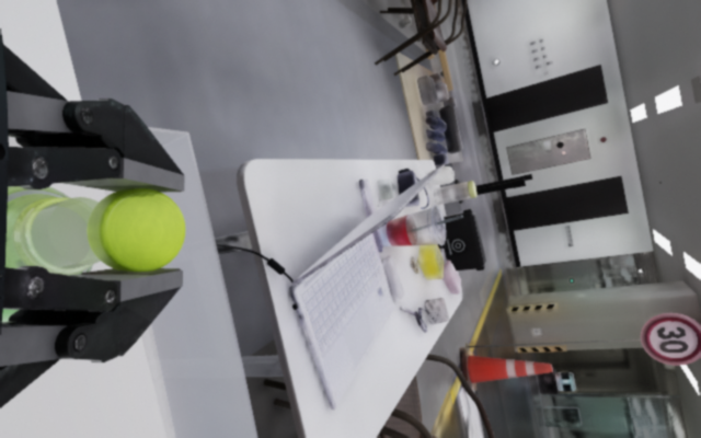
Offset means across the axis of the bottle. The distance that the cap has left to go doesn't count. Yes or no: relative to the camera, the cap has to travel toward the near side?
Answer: Yes

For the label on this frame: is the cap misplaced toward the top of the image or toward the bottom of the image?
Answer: Bottom

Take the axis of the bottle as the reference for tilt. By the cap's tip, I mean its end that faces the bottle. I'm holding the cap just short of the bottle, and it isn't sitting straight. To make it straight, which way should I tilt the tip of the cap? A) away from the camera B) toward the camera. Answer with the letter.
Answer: B

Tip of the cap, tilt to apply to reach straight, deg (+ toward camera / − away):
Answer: 16°

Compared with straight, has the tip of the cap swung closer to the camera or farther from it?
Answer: farther

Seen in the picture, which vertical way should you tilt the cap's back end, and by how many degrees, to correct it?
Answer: Up, 5°

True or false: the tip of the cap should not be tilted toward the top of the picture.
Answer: True

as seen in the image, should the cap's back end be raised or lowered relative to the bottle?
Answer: it should be raised.
